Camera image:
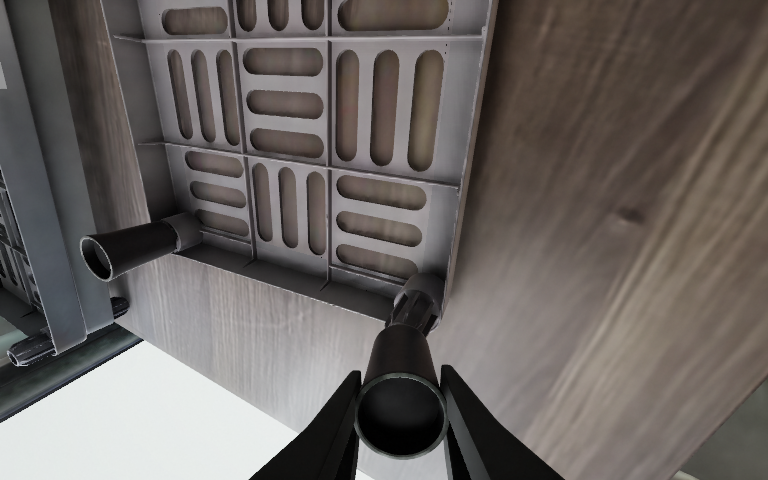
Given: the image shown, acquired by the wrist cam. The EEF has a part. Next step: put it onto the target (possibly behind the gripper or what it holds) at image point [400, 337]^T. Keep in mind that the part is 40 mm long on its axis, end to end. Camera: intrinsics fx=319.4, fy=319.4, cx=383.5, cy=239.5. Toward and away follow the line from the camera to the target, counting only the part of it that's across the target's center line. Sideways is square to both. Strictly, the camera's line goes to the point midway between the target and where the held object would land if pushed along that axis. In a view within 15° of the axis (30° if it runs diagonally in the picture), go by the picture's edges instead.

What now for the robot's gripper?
Tilt the part's rear end 13 degrees to the left and 19 degrees away from the viewer, pivoting on its leading end. Shift the part 2.3 mm to the left. Then push it straight on.

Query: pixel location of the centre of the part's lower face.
(400, 348)

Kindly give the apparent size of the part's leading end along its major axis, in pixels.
56

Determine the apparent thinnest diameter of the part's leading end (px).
51

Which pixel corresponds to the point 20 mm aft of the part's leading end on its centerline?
(400, 377)

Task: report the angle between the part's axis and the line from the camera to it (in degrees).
28

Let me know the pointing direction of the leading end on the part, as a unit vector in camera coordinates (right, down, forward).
[0.05, -0.16, 0.99]

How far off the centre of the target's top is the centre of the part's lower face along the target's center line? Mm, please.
5.9 mm

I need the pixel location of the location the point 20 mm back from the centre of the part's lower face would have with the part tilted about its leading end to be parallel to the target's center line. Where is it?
(381, 383)

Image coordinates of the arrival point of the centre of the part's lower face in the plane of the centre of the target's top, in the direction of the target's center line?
(405, 340)

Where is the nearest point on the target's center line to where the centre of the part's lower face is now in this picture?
(395, 345)
